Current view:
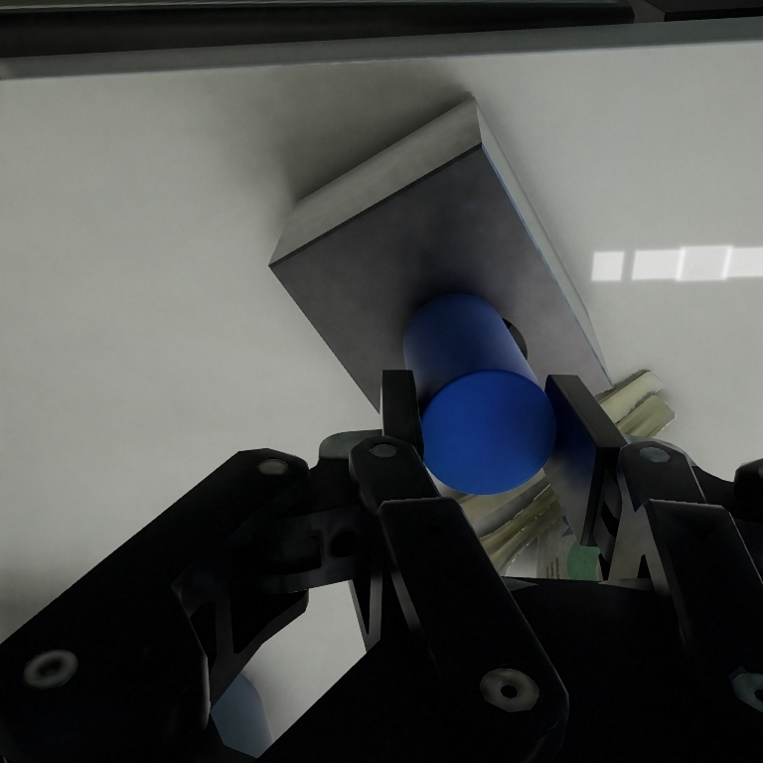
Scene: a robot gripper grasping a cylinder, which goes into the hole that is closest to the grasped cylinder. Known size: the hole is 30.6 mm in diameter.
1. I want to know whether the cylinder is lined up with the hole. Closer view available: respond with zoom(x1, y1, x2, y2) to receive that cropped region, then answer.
zoom(230, 230, 580, 580)
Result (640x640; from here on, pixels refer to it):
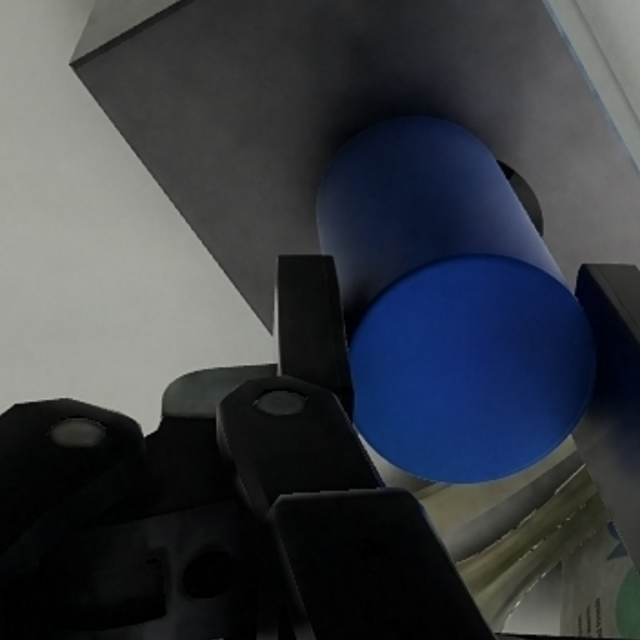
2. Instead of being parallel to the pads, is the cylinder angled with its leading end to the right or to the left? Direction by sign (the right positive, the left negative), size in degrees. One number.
+1
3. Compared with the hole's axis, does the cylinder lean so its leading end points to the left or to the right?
left
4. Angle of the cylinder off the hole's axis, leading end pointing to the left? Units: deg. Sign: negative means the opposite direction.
+6
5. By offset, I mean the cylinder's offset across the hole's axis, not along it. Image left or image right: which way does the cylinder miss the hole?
Image left
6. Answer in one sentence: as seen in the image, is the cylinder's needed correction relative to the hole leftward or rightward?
Its needed correction is rightward.
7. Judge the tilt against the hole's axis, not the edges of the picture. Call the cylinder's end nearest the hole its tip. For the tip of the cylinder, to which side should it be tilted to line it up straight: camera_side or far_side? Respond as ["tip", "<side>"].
["tip", "camera_side"]
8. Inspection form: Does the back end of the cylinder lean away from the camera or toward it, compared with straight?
The back end leans 11° toward the camera.
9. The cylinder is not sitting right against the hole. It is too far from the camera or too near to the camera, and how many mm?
Too near to the camera, by 7.1 mm.
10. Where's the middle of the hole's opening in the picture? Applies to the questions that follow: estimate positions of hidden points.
[446, 233]
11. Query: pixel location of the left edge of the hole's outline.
[351, 239]
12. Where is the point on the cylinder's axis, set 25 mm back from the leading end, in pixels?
[431, 266]
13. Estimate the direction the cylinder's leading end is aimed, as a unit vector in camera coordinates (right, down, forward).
[-0.02, -0.38, 0.93]
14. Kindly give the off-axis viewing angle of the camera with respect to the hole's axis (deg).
32°
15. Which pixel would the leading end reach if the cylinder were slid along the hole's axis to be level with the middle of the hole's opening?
[410, 197]
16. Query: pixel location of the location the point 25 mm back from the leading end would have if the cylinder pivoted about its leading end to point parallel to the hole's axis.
[414, 298]
